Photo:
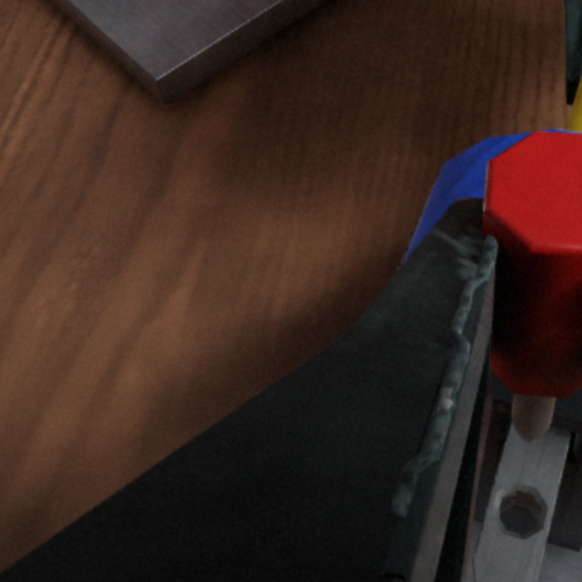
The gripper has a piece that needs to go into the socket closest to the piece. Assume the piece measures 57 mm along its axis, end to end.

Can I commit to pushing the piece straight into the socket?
No. Tilt the piece's top 3° closer to the camera, pivoting on its lower end. Shift the piece 0.28 cm closer to the camera. Then push it straight in.
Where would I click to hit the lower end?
[528, 434]
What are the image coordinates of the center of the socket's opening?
[519, 510]
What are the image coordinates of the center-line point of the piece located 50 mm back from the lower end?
[558, 229]
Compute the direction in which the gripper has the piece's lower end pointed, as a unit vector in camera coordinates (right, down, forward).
[0.01, 0.61, 0.79]
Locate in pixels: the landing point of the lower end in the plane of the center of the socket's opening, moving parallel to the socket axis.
[520, 493]
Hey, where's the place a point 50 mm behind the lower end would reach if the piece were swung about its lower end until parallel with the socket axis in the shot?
[554, 253]
